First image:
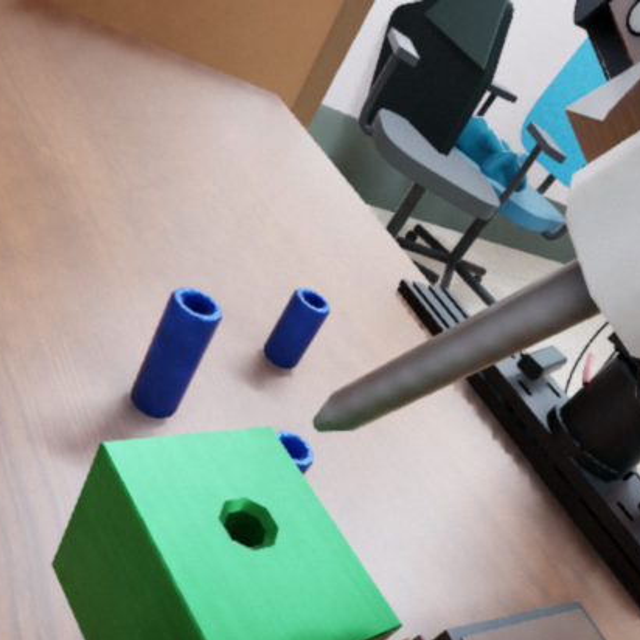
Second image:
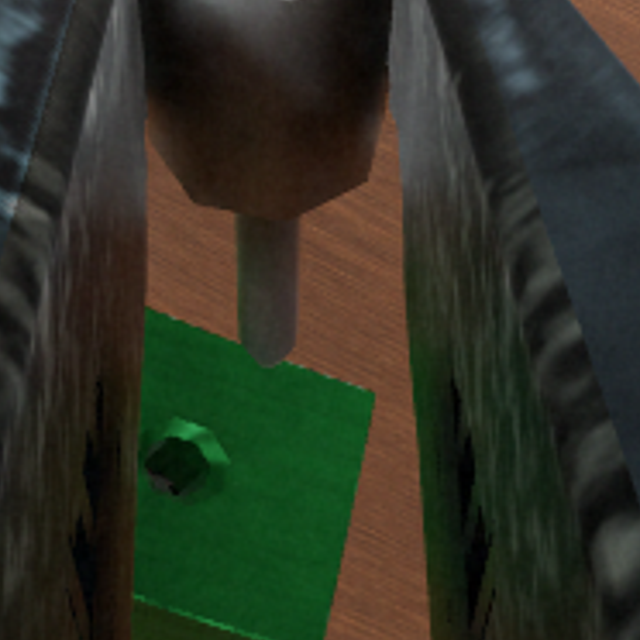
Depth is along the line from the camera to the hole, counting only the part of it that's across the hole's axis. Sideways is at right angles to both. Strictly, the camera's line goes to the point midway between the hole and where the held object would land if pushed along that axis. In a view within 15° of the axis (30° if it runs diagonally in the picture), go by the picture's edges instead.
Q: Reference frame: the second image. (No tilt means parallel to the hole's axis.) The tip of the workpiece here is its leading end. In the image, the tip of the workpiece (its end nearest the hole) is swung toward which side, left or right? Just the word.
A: right

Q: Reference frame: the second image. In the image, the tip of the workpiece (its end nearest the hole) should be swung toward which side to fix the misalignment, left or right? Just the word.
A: left

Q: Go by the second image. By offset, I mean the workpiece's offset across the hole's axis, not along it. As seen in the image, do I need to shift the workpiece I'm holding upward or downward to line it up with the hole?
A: downward

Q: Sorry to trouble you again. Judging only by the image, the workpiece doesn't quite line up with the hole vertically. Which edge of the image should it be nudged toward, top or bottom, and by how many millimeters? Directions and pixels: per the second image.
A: Bottom, 1.6 mm

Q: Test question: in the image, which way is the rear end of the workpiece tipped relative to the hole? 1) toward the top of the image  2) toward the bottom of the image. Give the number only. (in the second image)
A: 1

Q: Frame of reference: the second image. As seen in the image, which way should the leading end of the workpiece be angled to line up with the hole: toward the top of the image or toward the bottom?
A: top

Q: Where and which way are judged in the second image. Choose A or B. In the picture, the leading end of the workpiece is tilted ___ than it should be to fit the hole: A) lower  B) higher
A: A
